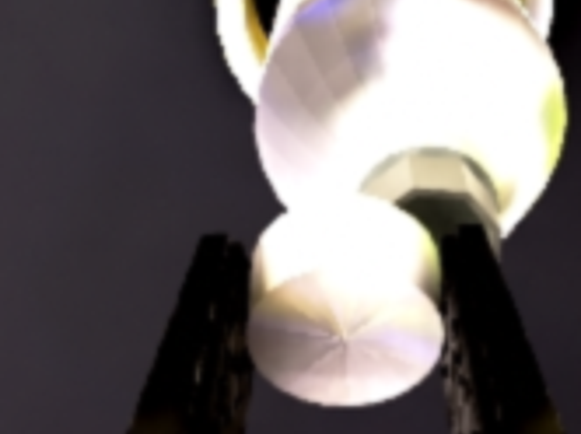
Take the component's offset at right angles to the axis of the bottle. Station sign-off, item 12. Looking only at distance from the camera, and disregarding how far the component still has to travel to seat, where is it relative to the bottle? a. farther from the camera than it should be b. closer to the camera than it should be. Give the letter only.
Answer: b
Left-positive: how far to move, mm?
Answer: -14.1 mm
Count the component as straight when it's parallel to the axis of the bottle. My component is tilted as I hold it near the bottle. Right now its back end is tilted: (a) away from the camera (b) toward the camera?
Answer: a
